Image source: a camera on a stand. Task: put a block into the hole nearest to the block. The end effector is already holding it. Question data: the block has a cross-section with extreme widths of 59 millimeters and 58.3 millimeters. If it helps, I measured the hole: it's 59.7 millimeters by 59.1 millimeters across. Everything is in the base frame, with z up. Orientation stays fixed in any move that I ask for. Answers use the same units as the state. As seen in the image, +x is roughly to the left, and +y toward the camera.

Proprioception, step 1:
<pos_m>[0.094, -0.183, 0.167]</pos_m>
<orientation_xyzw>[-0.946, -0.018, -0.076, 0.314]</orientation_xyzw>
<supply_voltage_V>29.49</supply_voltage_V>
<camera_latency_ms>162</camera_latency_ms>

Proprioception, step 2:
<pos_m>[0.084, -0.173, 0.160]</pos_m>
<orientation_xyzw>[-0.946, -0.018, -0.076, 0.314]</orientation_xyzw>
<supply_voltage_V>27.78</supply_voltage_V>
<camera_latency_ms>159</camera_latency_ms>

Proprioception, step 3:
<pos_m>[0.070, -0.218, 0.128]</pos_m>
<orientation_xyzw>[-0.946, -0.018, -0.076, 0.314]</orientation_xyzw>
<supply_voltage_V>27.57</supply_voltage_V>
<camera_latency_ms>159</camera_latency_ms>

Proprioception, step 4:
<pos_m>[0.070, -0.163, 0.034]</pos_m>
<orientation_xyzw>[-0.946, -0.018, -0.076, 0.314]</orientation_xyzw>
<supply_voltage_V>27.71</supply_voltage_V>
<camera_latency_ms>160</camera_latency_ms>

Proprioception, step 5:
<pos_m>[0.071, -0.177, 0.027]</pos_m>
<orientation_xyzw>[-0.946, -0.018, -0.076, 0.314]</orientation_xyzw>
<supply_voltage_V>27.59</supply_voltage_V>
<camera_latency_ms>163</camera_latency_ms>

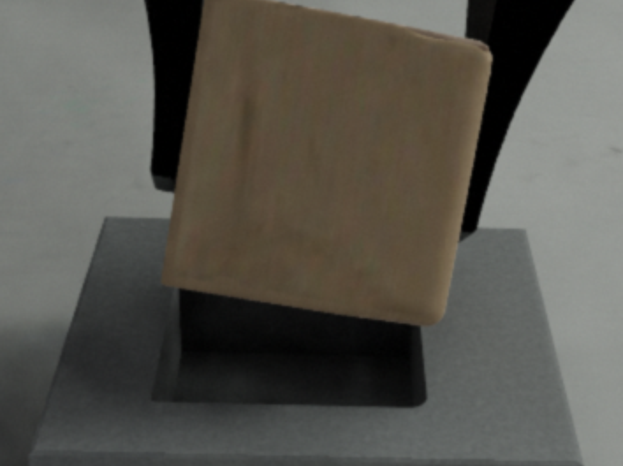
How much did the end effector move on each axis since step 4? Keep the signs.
[0.001, -0.014, -0.007]
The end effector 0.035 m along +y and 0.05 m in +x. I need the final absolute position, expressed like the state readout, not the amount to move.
[0.121, -0.142, 0.027]
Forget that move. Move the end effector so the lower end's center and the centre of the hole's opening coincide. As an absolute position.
[0.072, -0.181, 0.013]
